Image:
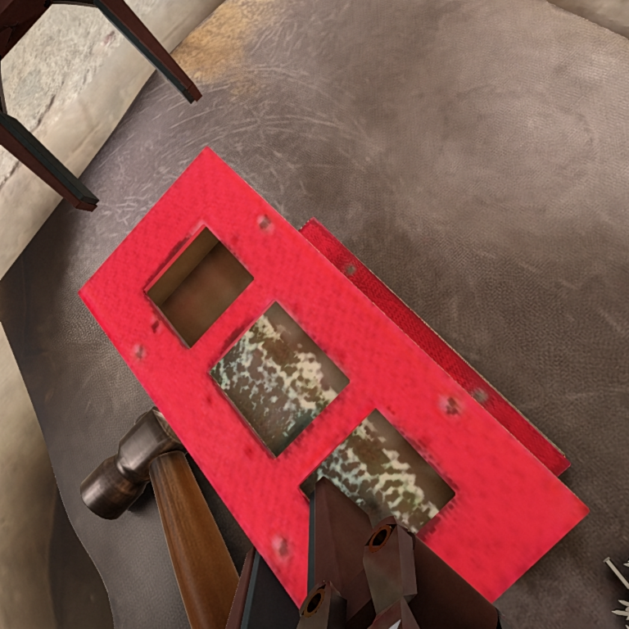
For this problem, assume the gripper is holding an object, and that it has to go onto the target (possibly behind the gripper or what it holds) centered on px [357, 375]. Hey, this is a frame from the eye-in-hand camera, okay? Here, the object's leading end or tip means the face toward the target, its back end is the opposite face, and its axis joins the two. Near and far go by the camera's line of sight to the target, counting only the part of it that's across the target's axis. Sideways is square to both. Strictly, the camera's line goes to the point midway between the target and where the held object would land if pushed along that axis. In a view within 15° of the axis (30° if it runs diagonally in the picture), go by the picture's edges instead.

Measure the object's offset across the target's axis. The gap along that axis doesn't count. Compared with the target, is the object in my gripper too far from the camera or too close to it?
It's too close to the camera.
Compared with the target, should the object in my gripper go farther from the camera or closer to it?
It should go farther from the camera.
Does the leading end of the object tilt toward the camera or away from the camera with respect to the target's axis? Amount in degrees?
away, 7°
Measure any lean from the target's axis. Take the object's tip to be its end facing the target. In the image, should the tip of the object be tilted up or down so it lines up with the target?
down
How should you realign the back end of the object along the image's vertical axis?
Tilt it up
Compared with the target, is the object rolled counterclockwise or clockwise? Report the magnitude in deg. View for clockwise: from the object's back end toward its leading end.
counterclockwise, 2°
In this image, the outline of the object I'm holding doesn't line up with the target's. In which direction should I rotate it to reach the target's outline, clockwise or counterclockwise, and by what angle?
Clockwise, 2°.
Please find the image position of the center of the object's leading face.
[315, 387]
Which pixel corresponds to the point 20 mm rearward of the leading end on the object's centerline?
[296, 382]
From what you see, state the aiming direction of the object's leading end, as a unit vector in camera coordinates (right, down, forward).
[0.36, 0.22, 0.90]
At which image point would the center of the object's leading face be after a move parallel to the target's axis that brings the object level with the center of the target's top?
[356, 409]
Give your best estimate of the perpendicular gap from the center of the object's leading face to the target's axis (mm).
16.8 mm
